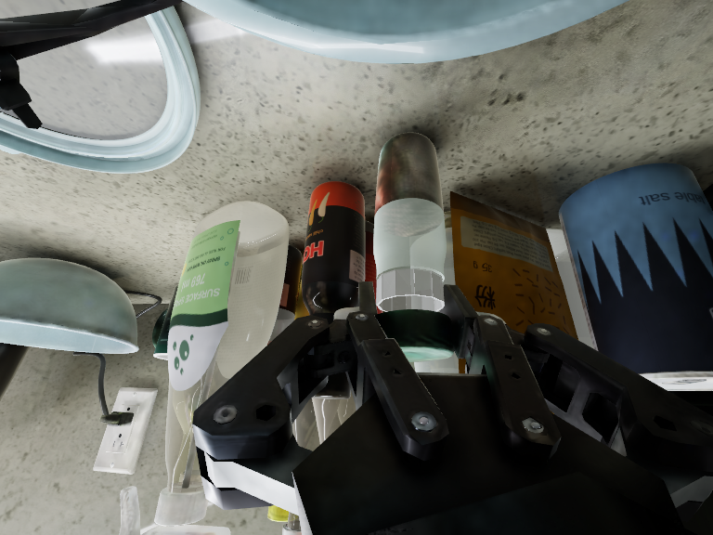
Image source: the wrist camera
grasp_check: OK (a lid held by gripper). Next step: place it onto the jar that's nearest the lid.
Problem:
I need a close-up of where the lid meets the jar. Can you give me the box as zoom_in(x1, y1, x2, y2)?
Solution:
zoom_in(360, 260, 490, 390)
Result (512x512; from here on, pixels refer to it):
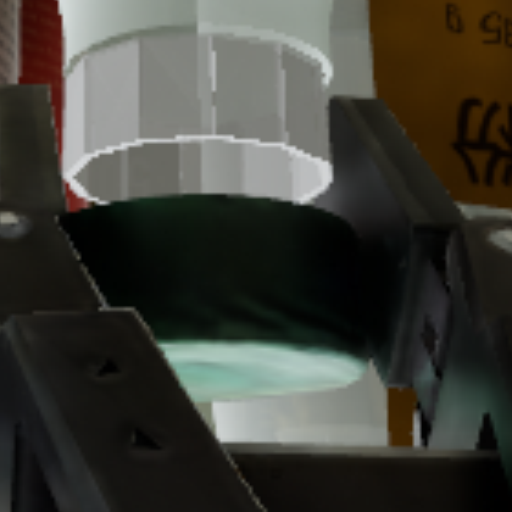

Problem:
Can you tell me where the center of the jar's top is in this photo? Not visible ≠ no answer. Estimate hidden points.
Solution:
(197, 180)

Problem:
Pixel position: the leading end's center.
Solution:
(192, 240)

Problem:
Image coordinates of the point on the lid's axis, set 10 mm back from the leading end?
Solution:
(197, 317)

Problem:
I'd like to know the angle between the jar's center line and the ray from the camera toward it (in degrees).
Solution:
72

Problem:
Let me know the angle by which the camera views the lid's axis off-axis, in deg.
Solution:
74

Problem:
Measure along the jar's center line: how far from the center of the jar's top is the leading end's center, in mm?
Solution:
9.2 mm

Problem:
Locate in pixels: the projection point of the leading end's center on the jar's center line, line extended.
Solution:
(199, 247)

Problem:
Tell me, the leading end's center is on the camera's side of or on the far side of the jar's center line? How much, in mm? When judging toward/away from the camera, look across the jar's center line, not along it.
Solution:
3.2 mm to the camera's side

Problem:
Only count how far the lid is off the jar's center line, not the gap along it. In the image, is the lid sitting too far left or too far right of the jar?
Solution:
Left

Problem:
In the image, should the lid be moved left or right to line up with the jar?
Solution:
Right
